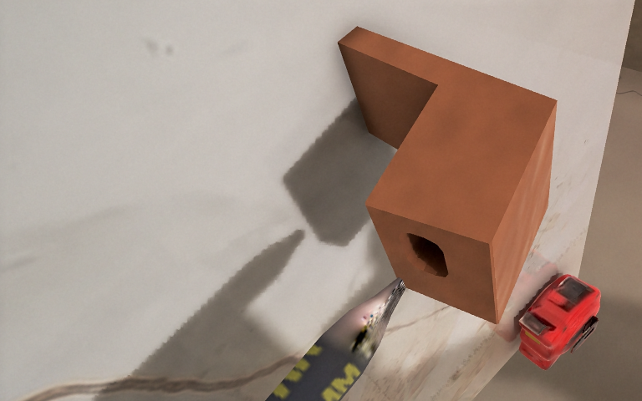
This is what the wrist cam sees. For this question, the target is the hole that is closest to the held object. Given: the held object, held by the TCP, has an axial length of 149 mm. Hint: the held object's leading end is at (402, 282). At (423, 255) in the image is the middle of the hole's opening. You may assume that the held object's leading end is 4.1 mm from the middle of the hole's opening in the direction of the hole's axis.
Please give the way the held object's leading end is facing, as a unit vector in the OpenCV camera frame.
[0.67, -0.69, 0.26]
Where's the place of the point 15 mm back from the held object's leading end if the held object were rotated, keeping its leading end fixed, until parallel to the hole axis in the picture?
(367, 347)
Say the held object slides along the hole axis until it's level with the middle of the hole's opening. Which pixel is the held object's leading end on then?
(411, 266)
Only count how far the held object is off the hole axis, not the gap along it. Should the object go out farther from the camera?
No
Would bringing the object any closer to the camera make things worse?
No
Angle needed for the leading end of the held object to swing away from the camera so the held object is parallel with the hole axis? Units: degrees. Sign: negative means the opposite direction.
4
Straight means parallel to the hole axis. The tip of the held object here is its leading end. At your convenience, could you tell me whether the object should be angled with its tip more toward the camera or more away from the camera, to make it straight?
Away
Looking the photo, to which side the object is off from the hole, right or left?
Left
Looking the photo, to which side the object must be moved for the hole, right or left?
Right
